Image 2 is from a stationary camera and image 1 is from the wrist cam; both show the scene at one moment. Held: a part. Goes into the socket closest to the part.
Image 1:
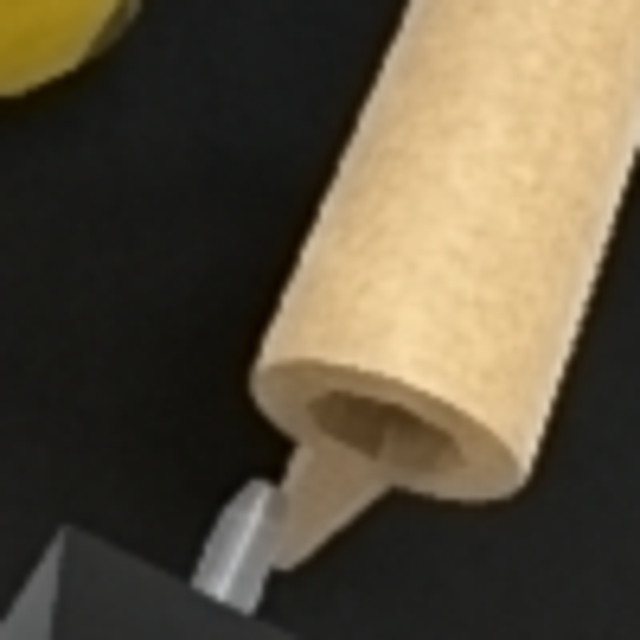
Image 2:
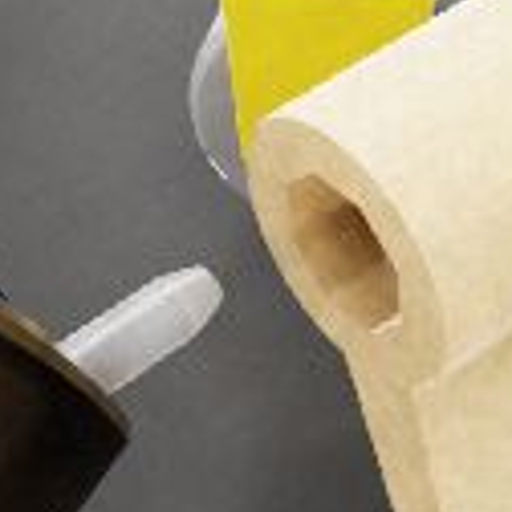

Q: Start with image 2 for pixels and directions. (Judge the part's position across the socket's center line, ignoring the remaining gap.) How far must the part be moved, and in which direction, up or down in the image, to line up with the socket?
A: 4 mm down
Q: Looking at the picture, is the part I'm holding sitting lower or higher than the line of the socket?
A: higher
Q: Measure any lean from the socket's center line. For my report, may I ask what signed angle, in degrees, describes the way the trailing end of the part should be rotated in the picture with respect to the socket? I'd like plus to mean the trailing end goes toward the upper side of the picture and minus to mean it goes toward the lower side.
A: +2.5°
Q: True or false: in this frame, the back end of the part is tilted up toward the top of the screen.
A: False
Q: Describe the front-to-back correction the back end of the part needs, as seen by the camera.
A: Leaning toward the camera
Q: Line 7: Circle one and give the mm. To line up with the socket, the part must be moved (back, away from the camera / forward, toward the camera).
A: Forward, toward the camera, 7 mm
